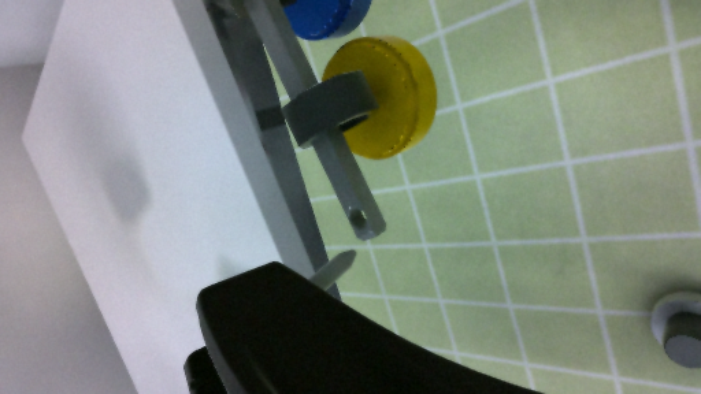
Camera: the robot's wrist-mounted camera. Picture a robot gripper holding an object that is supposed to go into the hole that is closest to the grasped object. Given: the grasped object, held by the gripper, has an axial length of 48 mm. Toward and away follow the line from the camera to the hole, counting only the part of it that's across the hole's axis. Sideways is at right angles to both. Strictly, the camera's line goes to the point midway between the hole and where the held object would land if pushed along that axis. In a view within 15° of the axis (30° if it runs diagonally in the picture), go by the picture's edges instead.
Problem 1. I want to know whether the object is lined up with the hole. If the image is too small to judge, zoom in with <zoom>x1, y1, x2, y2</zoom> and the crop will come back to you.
<zoom>300, 180, 470, 350</zoom>
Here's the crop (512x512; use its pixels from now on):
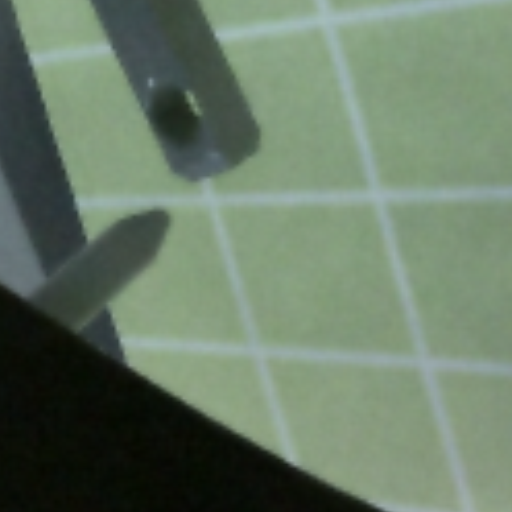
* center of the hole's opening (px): [174, 115]
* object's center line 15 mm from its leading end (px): [74, 294]
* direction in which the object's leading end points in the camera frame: [0.54, -0.38, 0.75]
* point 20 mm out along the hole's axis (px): [48, 186]
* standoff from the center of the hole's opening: 14.1 mm
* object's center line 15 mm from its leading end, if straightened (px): [60, 283]
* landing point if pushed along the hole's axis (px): [246, 162]
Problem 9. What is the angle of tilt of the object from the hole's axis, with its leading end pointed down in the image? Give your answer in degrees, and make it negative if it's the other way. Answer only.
-6
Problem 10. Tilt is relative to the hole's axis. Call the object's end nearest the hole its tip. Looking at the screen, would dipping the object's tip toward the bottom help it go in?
Yes
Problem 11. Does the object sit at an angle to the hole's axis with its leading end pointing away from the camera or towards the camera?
away
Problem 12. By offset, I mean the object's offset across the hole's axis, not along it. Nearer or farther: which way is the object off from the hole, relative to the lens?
Nearer
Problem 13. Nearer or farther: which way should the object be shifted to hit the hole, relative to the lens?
Farther
